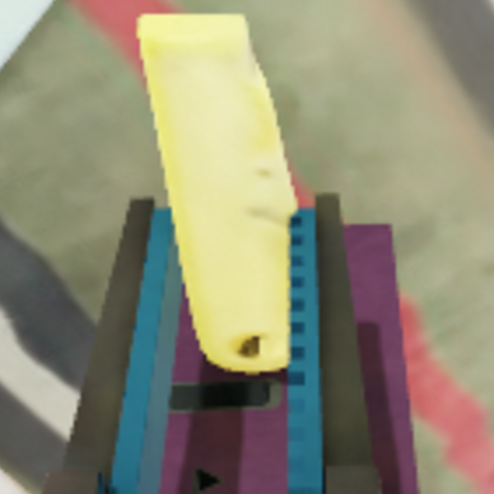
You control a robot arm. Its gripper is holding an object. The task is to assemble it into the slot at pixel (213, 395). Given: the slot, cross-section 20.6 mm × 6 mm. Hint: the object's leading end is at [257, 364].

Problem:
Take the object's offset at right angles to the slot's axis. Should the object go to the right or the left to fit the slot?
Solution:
It should go to the left.
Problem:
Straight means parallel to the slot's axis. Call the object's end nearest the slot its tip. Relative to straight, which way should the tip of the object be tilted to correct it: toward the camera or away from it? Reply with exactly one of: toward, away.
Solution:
toward
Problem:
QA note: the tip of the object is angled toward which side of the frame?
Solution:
Right
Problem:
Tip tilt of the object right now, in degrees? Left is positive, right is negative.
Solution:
-2°
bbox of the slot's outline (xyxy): [154, 380, 270, 410]
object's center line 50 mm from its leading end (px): [229, 204]
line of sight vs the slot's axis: 45°
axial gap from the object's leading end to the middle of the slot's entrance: 0.0065 m
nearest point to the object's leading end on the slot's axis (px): [209, 368]
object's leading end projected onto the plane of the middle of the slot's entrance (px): [260, 391]
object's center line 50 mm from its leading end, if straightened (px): [229, 125]
